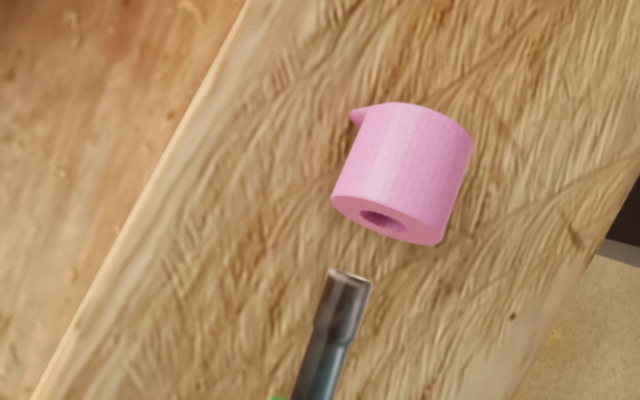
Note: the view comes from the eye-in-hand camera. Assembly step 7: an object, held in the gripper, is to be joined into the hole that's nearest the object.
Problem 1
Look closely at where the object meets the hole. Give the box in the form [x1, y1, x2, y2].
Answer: [160, 70, 490, 400]
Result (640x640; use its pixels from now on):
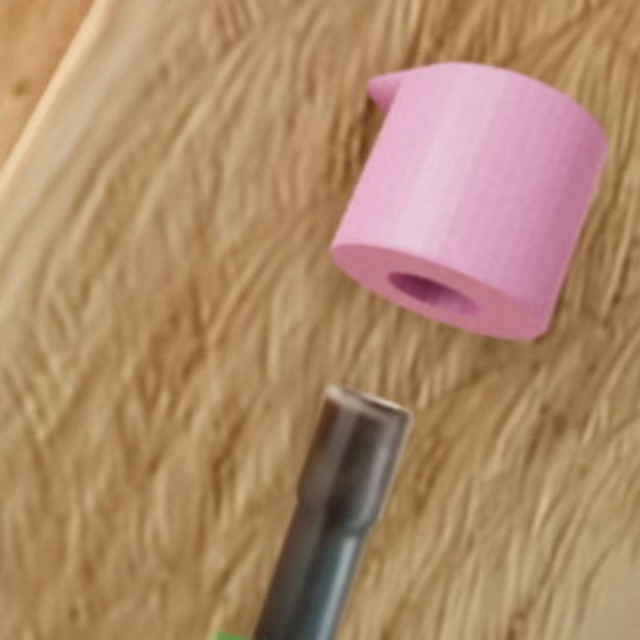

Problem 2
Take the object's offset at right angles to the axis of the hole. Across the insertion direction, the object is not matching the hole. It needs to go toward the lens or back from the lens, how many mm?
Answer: Toward the lens, 8 mm.

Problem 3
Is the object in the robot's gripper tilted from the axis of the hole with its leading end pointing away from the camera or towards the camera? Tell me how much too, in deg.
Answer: 10° towards

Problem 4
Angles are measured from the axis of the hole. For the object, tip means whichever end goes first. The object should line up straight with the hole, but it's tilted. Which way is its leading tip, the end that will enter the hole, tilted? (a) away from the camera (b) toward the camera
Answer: b

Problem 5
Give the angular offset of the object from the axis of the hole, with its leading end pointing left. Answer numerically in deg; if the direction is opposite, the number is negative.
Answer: +3

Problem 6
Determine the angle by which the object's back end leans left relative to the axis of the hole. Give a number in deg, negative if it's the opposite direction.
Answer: -3
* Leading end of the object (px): [372, 398]
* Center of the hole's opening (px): [433, 294]
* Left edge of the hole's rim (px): [386, 275]
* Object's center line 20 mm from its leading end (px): [332, 519]
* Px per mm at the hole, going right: 6.5
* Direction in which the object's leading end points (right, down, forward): [0.32, -0.94, 0.08]
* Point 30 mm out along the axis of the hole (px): [360, 479]
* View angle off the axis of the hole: 76°
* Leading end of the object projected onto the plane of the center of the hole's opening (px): [411, 298]
